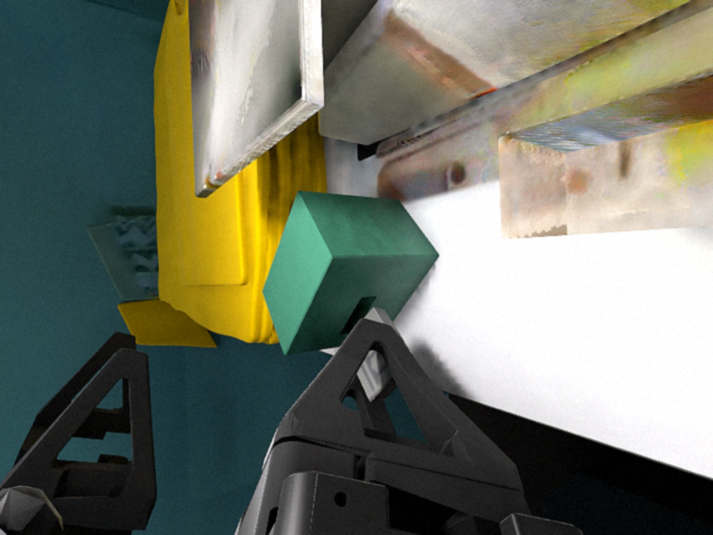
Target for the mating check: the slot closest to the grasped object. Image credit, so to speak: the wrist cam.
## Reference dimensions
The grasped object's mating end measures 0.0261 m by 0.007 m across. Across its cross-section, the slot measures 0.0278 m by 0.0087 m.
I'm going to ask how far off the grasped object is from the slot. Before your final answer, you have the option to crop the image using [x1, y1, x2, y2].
[300, 260, 430, 390]
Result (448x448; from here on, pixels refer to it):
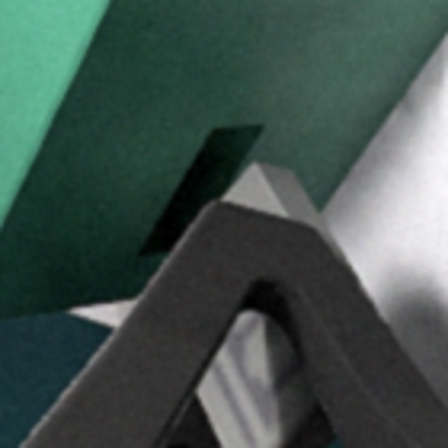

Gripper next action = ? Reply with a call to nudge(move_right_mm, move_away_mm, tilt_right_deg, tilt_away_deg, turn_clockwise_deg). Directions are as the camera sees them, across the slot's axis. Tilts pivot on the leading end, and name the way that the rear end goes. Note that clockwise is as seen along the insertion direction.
nudge(-0.1, -2.8, 0, 6, -16)

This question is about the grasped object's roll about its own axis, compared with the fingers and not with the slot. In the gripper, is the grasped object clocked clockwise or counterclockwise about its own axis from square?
Clockwise

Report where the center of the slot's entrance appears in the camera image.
(199, 192)

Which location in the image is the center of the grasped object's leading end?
(217, 226)

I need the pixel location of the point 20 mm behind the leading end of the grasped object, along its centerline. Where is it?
(276, 346)

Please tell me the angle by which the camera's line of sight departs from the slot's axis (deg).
61

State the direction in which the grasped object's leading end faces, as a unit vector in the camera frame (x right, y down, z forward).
[-0.37, -0.66, 0.66]

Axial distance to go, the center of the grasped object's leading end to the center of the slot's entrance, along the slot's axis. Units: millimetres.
4 mm

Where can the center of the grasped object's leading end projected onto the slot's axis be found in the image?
(212, 218)

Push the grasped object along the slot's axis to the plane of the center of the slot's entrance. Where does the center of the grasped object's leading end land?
(204, 201)
